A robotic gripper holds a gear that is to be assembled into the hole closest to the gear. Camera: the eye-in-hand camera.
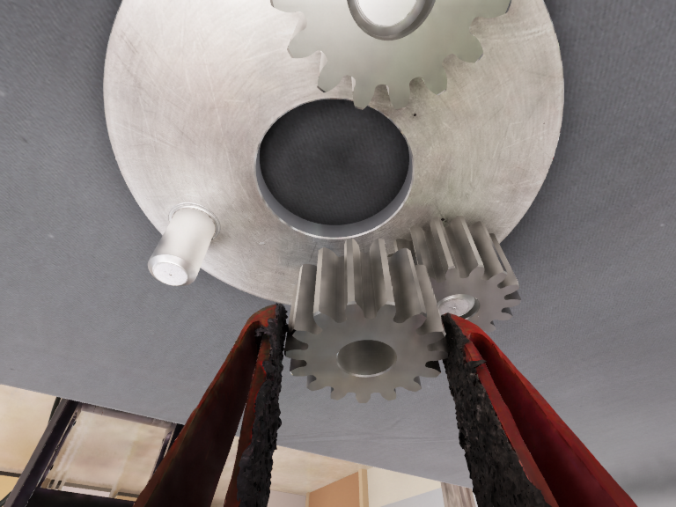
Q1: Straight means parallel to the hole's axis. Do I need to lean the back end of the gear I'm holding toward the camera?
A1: No.
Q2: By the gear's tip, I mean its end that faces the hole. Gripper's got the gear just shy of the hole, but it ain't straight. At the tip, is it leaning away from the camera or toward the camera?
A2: Away
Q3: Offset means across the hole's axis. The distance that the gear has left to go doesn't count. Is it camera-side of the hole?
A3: No.
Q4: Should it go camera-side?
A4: Yes.
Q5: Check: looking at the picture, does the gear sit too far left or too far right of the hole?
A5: Too far right
